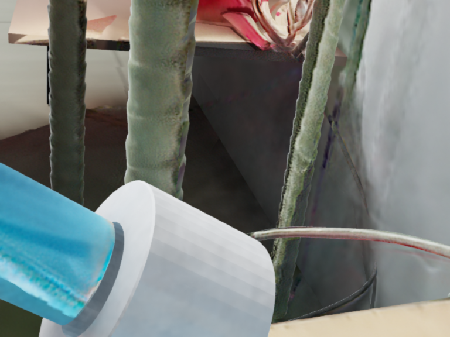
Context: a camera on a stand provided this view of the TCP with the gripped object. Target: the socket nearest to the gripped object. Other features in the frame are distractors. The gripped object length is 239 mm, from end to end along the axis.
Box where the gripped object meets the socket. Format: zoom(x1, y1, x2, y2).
zoom(0, 127, 210, 337)
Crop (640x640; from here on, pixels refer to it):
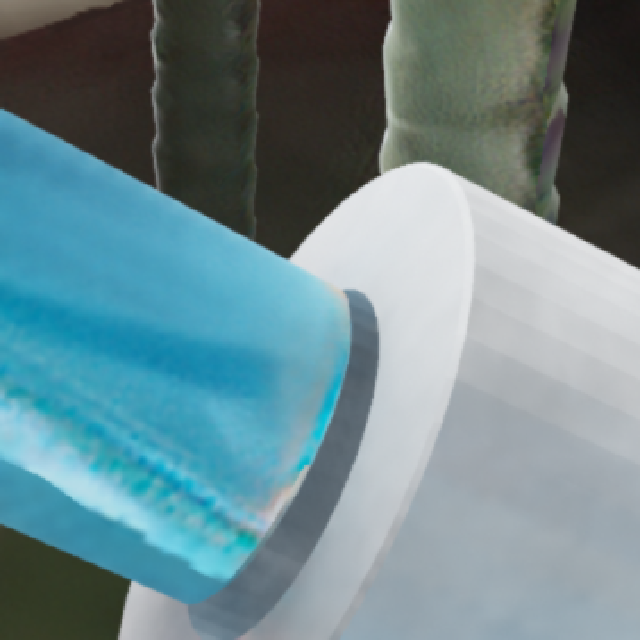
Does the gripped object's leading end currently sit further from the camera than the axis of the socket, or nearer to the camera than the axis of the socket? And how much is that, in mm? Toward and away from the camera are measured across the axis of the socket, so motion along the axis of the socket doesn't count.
further, 1.1 mm
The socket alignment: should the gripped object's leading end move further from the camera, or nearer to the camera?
nearer
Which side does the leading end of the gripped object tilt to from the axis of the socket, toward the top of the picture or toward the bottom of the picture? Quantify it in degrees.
down, 1 deg
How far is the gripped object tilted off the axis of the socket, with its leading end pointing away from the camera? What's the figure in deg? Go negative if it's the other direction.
-3
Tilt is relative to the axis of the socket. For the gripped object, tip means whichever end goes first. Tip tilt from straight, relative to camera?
3° toward the camera.
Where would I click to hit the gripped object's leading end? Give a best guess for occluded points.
(271, 444)
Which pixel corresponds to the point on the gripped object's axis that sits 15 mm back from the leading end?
(144, 385)
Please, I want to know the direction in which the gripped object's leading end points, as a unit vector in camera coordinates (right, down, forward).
[0.80, 0.47, 0.37]
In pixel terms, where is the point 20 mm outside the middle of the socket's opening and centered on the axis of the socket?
(108, 386)
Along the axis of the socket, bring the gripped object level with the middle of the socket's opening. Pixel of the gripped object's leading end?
(281, 448)
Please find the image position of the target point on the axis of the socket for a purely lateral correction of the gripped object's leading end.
(269, 456)
